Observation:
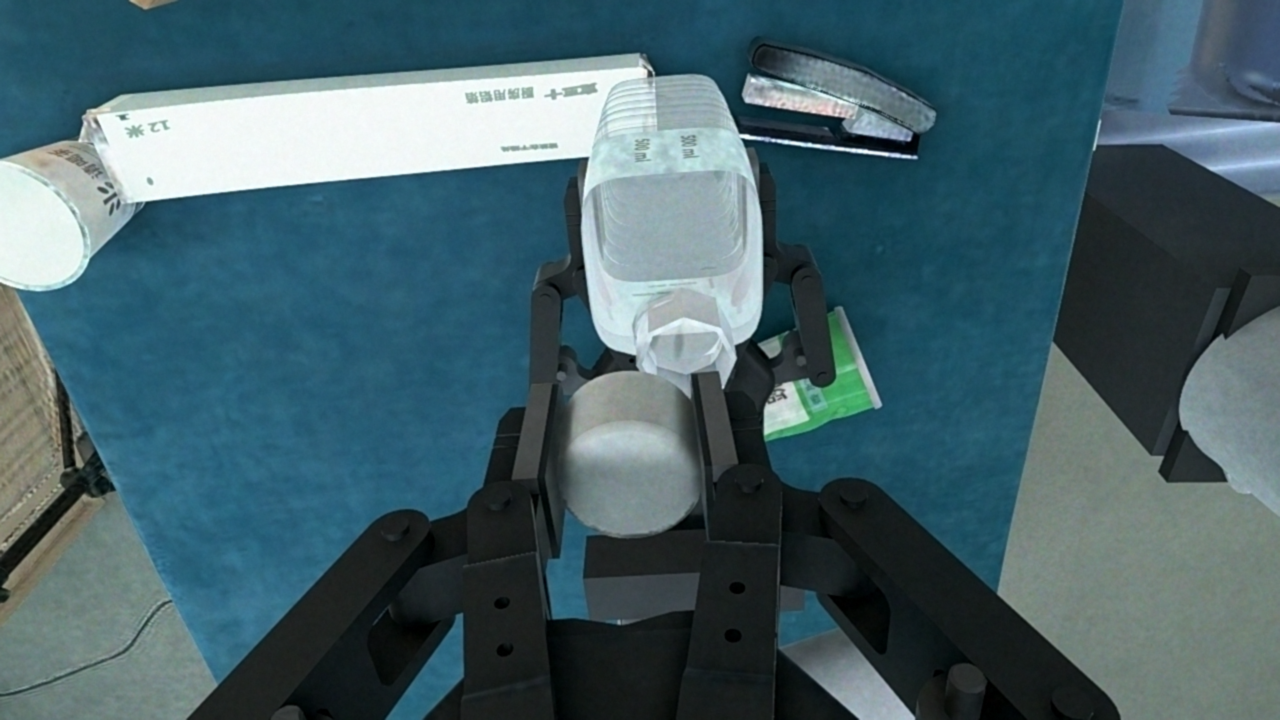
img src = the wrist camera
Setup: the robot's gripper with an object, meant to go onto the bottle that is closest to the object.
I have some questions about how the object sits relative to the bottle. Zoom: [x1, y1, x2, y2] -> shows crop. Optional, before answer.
[440, 250, 770, 580]
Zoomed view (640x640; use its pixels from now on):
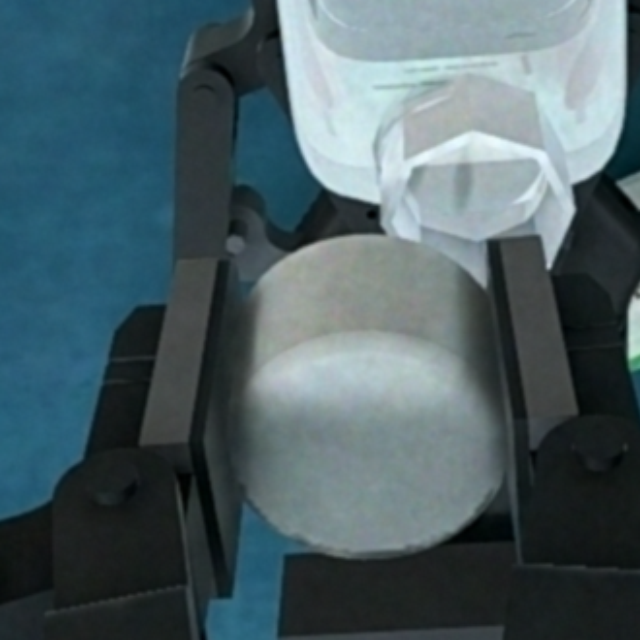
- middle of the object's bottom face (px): (367, 346)
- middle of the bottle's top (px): (477, 217)
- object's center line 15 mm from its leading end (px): (367, 424)
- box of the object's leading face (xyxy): [235, 233, 501, 450]
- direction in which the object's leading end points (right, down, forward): [-0.01, -0.52, 0.86]
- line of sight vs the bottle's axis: 31°
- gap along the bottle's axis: 28.7 mm
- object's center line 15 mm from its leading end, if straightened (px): (365, 424)
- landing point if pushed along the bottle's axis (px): (371, 223)

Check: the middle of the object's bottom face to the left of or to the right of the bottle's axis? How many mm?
left, 14.5 mm

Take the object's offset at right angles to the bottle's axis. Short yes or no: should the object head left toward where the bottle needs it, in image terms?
No

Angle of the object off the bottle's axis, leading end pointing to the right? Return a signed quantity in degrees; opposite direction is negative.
-1
